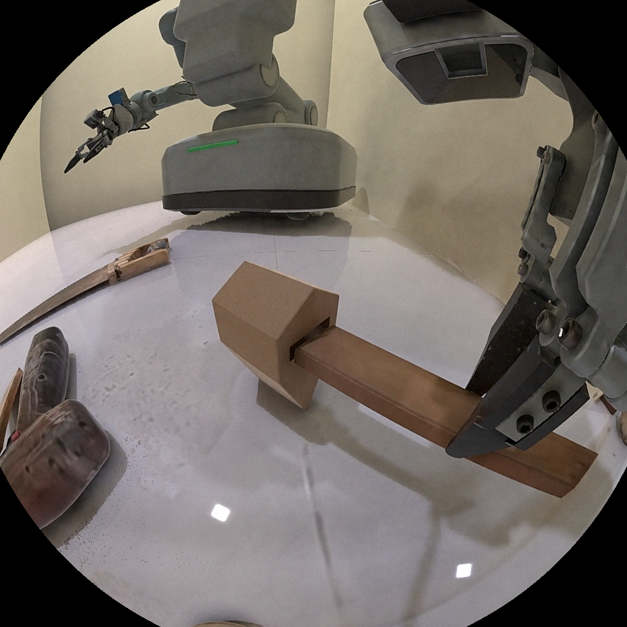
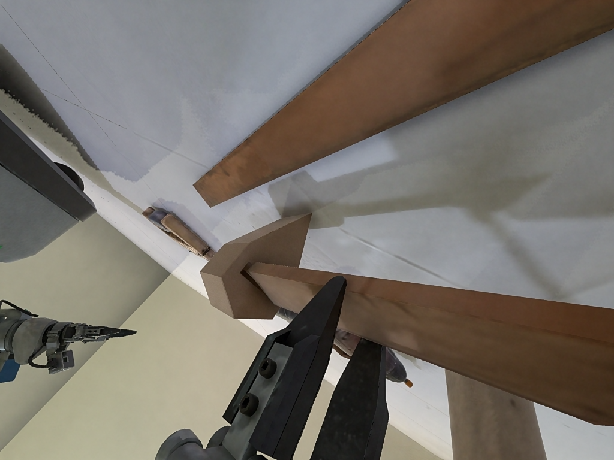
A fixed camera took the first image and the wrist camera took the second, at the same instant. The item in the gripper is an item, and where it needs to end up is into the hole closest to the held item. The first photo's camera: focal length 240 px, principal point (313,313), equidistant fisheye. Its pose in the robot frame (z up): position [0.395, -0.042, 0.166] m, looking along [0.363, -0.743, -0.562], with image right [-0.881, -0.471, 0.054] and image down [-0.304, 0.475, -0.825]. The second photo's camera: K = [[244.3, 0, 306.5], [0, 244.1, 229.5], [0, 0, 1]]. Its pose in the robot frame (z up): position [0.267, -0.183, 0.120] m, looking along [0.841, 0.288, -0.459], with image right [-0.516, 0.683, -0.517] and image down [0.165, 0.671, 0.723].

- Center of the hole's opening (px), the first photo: (311,337)
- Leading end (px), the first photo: (313,341)
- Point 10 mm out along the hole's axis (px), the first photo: (326,345)
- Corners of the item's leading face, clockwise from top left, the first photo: (293,346), (332,324), (330,337), (291,361)
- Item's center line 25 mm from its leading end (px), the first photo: (354,363)
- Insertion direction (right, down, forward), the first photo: [-0.80, -0.37, 0.47]
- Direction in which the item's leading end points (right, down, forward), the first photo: [-0.79, -0.38, 0.49]
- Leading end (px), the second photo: (264,283)
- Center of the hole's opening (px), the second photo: (261,282)
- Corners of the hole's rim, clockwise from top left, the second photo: (248,261), (280,290), (273,301), (239,272)
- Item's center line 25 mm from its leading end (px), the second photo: (284,288)
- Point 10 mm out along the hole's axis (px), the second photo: (268,283)
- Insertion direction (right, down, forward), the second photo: [-0.61, 0.06, 0.79]
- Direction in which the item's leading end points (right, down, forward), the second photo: [-0.63, 0.04, 0.78]
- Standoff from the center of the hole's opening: 2.8 mm
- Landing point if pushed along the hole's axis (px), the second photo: (263,283)
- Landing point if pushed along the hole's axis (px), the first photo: (309,339)

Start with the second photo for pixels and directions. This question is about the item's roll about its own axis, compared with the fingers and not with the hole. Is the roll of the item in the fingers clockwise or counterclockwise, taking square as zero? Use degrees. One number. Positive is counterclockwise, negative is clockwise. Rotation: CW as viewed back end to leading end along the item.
-9

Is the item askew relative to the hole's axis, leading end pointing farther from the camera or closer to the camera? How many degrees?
1 degree closer

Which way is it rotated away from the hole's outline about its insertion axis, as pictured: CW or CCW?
CW

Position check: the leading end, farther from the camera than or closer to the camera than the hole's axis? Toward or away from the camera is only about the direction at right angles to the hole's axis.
Farther

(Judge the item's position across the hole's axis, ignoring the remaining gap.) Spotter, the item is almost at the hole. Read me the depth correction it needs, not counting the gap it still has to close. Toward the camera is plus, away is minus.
+1.6 mm
